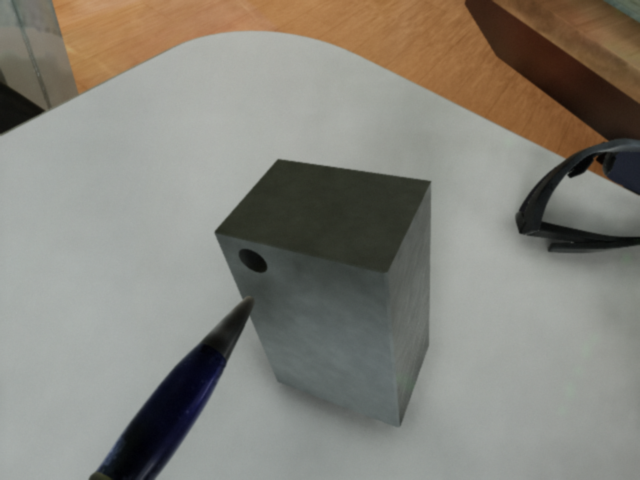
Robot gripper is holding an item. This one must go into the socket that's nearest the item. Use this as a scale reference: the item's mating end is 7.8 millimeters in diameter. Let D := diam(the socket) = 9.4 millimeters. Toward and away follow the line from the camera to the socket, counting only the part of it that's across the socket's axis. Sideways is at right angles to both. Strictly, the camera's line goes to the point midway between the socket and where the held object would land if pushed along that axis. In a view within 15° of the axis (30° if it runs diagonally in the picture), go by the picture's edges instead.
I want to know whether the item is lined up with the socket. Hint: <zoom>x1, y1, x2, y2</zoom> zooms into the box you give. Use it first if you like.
<zoom>200, 200, 410, 410</zoom>
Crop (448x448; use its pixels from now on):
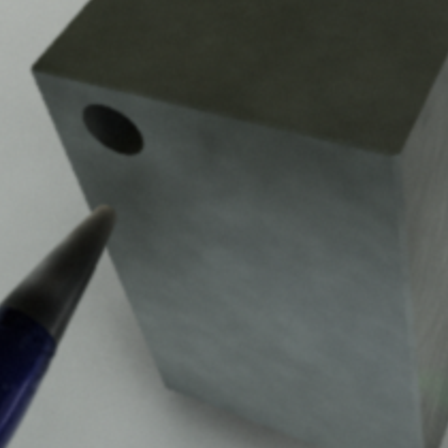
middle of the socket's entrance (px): (112, 130)
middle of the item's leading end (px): (109, 211)
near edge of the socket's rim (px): (123, 114)
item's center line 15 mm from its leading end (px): (43, 303)
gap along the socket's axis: 10.4 mm
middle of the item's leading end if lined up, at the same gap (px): (69, 187)
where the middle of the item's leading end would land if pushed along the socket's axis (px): (150, 152)
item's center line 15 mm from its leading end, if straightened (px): (41, 306)
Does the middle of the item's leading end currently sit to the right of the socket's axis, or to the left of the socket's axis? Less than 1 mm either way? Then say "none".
right
